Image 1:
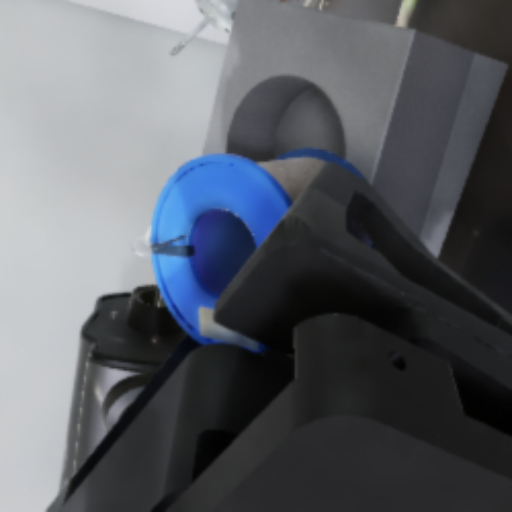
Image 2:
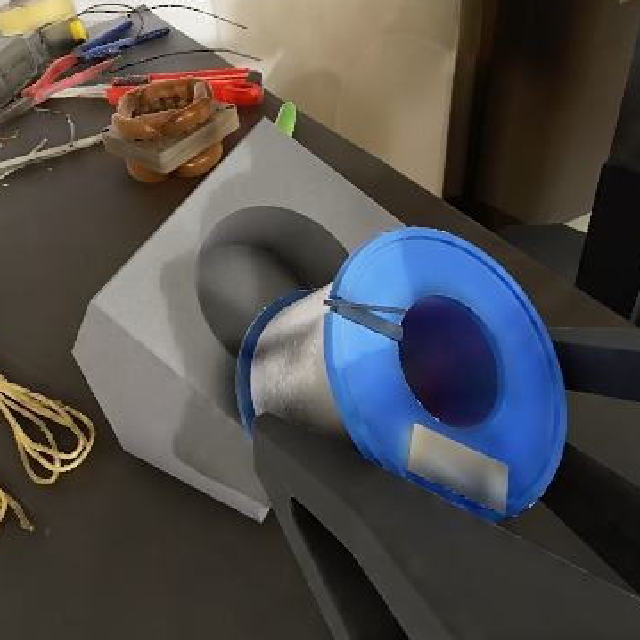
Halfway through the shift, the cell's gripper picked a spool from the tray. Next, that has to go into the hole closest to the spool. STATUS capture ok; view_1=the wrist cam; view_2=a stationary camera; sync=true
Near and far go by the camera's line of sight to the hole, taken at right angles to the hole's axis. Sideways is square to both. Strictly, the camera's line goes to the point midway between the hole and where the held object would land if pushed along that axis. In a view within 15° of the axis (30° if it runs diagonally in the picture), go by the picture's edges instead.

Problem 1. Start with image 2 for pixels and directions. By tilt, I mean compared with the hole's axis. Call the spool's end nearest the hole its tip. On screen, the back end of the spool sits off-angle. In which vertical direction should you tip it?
Up
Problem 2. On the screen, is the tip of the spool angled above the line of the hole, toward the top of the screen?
Yes
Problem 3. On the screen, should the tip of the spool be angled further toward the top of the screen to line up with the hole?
No
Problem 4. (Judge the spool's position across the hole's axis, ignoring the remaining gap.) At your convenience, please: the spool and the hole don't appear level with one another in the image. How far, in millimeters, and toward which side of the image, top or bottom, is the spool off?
Toward the bottom, 26 mm
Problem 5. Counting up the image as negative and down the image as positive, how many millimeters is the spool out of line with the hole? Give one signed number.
+26 mm
